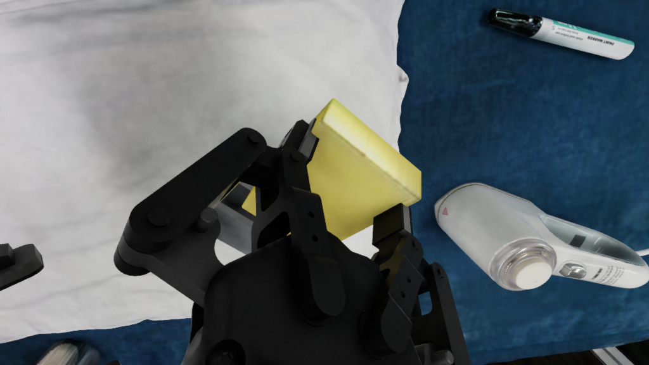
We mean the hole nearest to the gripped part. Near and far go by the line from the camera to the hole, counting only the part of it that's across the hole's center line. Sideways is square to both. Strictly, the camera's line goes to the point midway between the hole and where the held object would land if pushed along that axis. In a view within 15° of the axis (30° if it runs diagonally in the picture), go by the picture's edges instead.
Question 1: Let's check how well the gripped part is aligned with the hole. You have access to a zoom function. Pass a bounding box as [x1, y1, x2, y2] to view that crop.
[170, 30, 470, 330]
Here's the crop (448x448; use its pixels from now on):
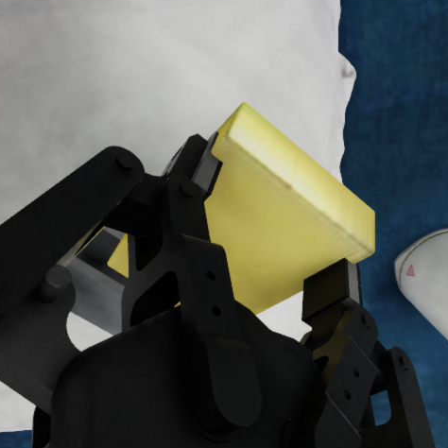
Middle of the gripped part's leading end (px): (172, 284)
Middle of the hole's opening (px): (130, 267)
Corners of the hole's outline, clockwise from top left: (88, 219), (185, 281), (172, 314), (66, 251)
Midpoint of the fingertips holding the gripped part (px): (271, 204)
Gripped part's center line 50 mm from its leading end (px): (226, 242)
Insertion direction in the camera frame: [-0.59, 0.44, 0.68]
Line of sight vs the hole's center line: 33°
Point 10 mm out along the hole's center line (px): (137, 261)
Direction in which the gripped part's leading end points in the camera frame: [-0.58, 0.47, 0.66]
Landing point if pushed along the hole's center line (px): (143, 303)
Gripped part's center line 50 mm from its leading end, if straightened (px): (227, 245)

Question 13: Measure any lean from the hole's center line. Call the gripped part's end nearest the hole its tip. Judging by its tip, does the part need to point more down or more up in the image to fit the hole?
up

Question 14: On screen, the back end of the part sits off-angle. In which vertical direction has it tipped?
Up

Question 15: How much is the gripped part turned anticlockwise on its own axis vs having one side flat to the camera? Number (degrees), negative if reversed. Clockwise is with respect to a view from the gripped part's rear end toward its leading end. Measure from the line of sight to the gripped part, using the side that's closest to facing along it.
24

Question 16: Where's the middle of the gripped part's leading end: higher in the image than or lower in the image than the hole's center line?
Lower

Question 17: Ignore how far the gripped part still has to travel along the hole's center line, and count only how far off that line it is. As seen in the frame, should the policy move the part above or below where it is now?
Above

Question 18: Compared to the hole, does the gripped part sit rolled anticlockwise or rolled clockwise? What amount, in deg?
Clockwise, 1°

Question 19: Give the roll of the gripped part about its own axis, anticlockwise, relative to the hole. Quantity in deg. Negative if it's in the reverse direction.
-1
